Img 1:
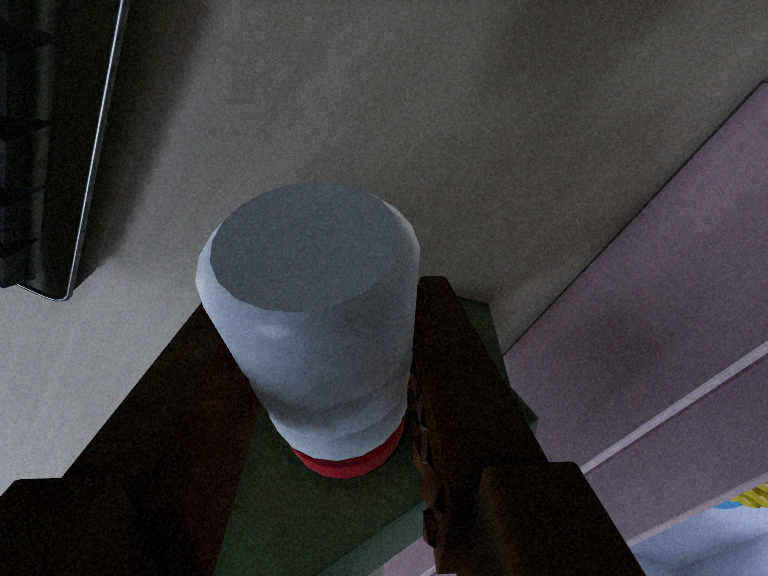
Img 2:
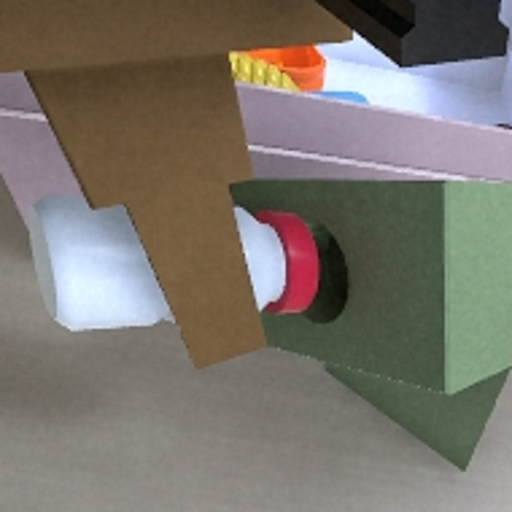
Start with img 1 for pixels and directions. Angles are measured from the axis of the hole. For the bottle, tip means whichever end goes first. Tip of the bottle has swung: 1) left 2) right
1
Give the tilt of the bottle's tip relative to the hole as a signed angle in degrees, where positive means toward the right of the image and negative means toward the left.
-12°
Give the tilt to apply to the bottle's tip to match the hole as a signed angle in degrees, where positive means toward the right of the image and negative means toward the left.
+12°
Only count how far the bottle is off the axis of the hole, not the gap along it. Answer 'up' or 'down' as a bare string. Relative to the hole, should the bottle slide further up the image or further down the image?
up
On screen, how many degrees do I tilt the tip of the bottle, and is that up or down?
2°, up
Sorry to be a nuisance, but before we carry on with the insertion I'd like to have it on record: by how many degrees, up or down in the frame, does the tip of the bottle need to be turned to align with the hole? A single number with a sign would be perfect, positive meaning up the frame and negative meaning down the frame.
+2°
